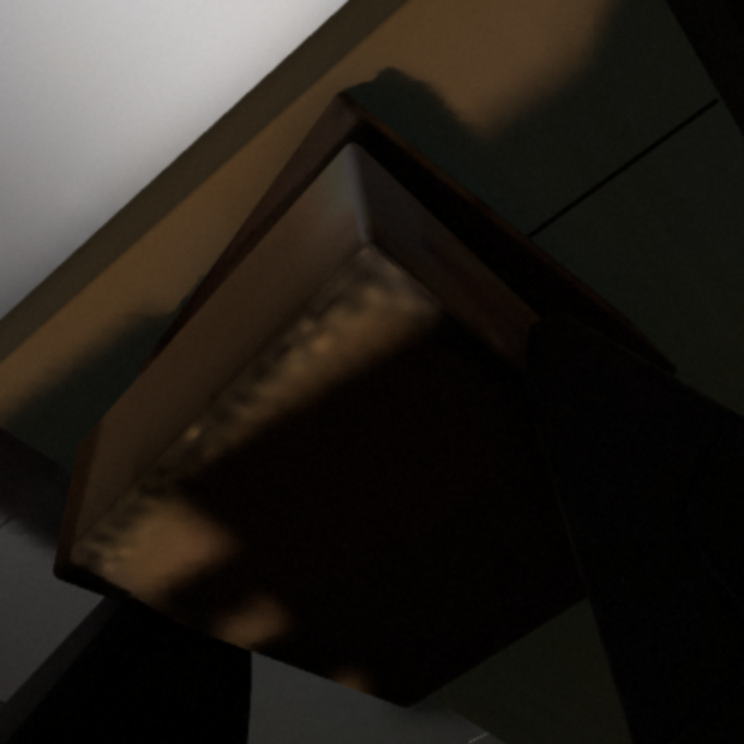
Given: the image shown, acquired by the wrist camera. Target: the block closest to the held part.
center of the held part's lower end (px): x=373, y=421
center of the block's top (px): x=407, y=401
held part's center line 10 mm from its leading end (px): x=375, y=484
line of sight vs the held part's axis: 40.0°
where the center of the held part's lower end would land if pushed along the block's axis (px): x=373, y=401
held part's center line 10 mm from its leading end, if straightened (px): x=373, y=481
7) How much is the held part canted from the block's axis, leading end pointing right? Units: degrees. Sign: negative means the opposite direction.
-1.4
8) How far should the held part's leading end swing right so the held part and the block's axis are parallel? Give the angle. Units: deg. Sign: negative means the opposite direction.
+1.4
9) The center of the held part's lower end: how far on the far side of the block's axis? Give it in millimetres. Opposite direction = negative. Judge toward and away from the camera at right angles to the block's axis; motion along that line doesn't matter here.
-0.2
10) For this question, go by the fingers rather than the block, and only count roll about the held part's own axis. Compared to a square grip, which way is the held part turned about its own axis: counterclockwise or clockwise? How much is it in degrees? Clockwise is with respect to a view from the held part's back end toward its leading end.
10.2° counterclockwise
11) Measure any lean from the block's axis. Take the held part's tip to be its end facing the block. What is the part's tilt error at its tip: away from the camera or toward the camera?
The tip is off by 1.9° toward the camera.
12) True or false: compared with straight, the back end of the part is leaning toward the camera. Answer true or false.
false
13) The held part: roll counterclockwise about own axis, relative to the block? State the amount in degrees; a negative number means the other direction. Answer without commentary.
-6.2
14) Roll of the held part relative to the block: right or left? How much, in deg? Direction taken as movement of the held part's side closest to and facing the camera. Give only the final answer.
6.2° right
